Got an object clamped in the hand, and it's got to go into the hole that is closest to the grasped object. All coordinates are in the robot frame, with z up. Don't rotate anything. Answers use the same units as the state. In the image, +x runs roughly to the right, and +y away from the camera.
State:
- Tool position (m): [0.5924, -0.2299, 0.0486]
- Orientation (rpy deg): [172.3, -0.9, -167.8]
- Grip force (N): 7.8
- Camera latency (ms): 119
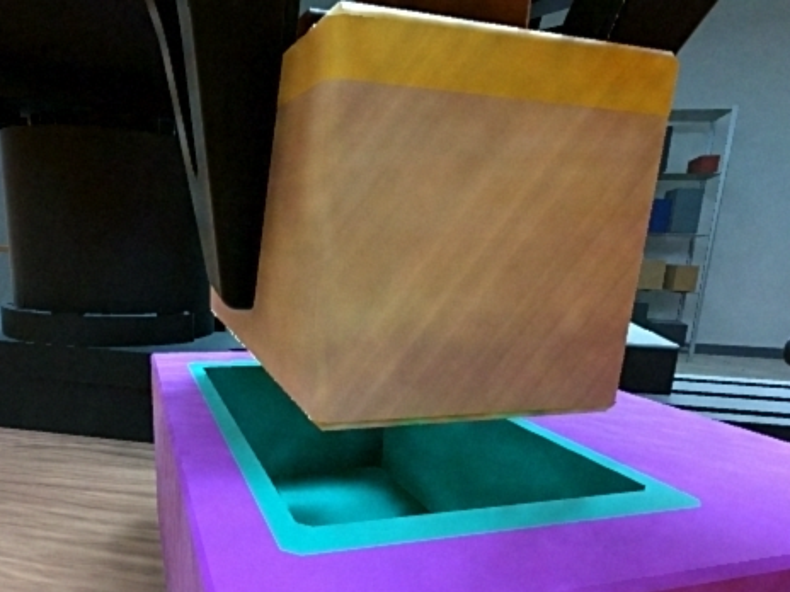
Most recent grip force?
7.8 N
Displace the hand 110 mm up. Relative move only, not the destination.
[0.0000, 0.0000, 0.1100]
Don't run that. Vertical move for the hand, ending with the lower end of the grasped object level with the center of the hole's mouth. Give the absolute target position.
[0.5924, -0.2299, 0.0403]
